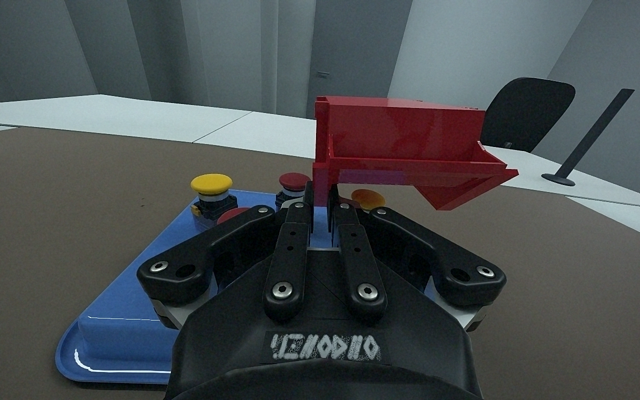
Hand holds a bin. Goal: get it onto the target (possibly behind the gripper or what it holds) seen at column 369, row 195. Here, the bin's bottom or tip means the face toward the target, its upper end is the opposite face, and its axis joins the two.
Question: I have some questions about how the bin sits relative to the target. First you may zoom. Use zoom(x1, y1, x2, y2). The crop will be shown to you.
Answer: zoom(270, 40, 500, 270)
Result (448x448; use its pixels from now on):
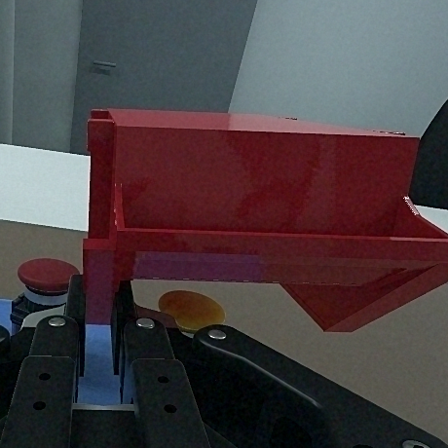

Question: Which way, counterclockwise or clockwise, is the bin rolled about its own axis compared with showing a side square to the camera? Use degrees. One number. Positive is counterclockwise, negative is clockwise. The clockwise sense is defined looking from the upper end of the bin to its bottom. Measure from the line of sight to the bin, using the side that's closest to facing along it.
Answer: 14

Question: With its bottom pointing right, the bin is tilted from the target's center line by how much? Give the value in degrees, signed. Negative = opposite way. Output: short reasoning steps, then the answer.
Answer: Bottom at [185, 264]
50 mm back along its center line: [199, 172]
If it were straight, that would be at [209, 173]
The difference has a component of 10.2 px left
At about 2.02 px/mm, that's 10.2 / 2.02 = 5.0 mm
Its upper end leans asin(5.0 / 50) = 6° that way, so its bottom points right
So: 6
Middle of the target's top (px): [193, 303]
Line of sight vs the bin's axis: 69 deg
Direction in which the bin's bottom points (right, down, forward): [-0.04, 0.88, 0.48]
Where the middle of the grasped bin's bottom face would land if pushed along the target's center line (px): [176, 299]
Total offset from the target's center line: 9.8 mm
